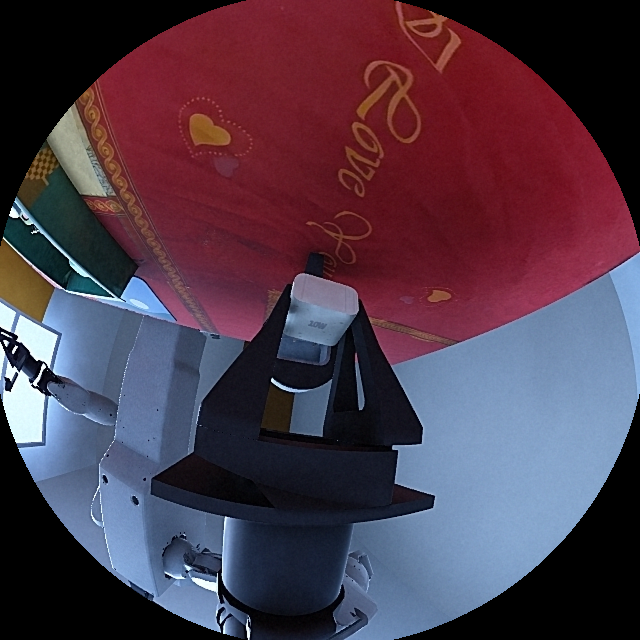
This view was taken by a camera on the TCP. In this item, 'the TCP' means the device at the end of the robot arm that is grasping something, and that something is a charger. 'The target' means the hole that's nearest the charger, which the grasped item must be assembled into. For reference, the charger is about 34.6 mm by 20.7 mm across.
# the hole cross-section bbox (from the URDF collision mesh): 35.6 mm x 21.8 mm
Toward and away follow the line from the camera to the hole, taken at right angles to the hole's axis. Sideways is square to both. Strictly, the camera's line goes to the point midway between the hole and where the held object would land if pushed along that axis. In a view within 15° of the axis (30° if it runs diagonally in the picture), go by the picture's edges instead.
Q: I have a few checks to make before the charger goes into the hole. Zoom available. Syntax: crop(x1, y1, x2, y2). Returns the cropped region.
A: crop(240, 260, 360, 380)
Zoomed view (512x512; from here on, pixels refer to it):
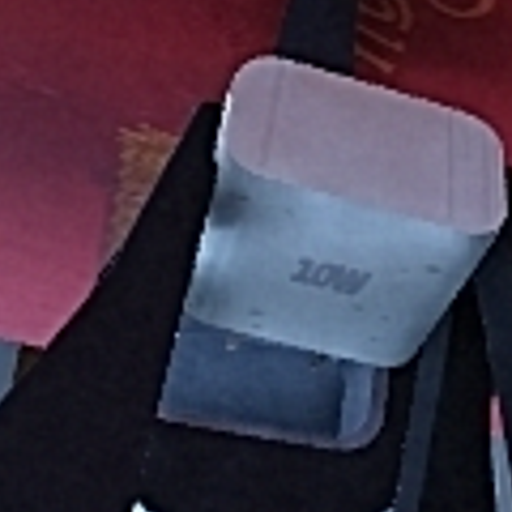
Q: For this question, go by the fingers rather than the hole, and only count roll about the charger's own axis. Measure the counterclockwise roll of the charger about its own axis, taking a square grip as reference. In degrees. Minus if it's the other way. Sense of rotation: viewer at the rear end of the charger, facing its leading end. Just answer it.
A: -1
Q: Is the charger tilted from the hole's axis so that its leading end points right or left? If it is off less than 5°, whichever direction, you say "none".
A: none
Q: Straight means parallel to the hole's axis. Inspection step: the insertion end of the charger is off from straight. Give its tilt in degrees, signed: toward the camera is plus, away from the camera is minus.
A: 18°
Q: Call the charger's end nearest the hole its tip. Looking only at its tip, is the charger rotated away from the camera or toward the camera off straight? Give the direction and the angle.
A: Toward the camera, 18°
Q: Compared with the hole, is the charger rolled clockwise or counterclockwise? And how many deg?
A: Clockwise, 2°
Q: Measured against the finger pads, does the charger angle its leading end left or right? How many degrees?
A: Right, 1°
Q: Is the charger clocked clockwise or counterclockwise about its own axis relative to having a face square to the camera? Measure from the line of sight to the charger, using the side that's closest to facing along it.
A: Counterclockwise
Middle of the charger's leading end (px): [273, 345]
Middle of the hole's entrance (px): [265, 361]
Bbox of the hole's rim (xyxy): [152, 286, 375, 437]
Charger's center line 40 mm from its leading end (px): [356, 173]
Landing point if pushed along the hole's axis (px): [266, 362]
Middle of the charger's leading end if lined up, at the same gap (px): [273, 343]
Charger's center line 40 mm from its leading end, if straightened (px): [316, 250]
